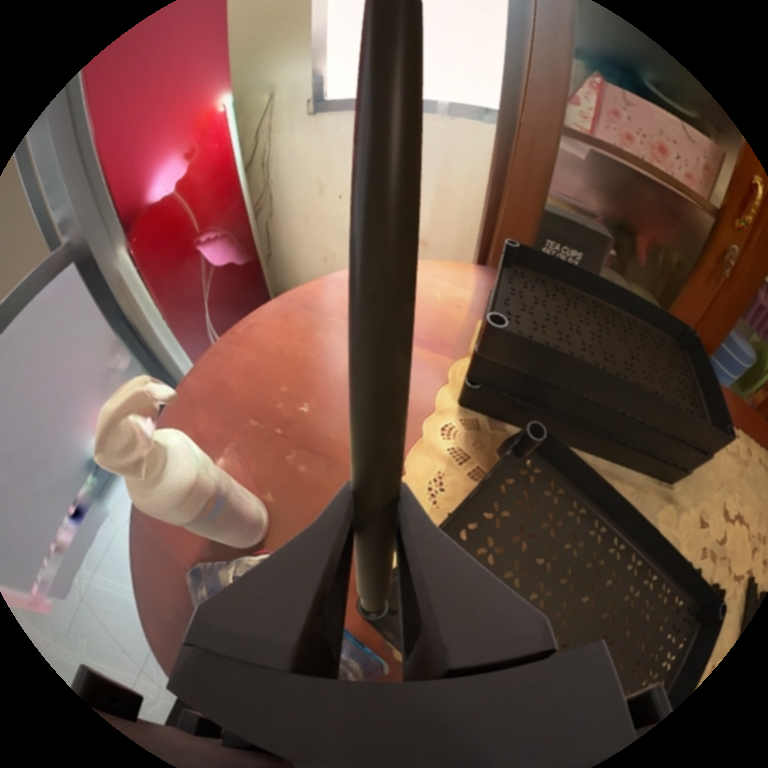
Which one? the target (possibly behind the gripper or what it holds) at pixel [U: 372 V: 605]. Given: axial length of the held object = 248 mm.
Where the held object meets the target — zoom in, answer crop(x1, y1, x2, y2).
crop(320, 560, 420, 660)
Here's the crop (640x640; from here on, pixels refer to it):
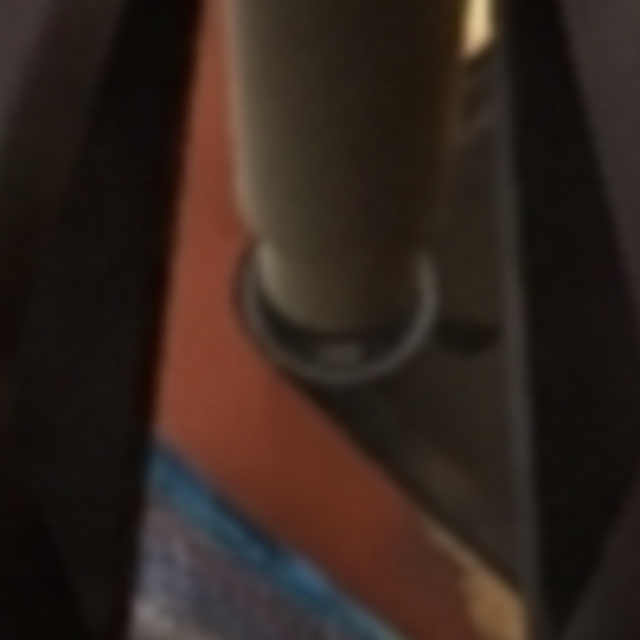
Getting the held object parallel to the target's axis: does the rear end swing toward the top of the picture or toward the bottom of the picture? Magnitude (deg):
28.6 degrees down
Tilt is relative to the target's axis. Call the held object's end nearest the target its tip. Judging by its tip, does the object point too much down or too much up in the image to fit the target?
down
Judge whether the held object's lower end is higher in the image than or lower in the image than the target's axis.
Higher
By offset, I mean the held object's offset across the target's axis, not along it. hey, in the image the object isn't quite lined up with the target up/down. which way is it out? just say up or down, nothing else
up
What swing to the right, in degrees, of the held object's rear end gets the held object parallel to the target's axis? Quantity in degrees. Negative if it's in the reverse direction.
-0.2
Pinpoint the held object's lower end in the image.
[342, 270]
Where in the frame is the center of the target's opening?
[338, 294]
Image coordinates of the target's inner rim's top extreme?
[339, 221]
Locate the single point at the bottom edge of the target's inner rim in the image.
[338, 366]
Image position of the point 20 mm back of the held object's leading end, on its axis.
[344, 171]
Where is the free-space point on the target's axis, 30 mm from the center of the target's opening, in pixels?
[338, 324]
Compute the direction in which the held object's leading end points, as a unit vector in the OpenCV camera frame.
[-0.03, 0.91, 0.40]
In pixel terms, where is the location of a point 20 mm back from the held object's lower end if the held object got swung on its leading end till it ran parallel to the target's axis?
[342, 287]
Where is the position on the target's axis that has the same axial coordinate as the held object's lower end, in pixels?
[338, 299]
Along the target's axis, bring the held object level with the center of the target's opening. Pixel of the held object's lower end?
[342, 265]
